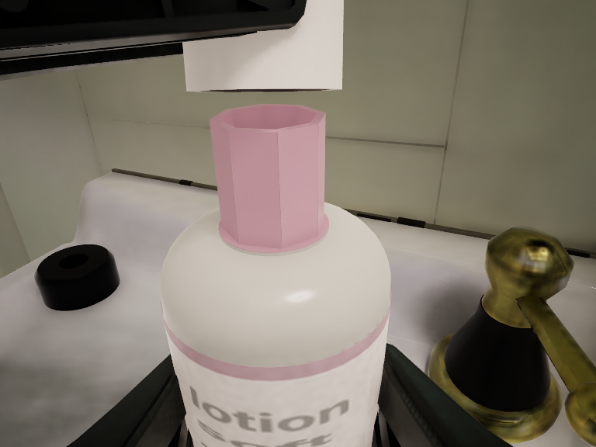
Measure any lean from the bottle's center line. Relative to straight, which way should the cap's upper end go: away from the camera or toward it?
Its upper end should go toward the camera.
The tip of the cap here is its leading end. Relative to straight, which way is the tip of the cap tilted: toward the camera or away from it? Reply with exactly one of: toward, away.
toward
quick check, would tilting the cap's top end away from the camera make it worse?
yes
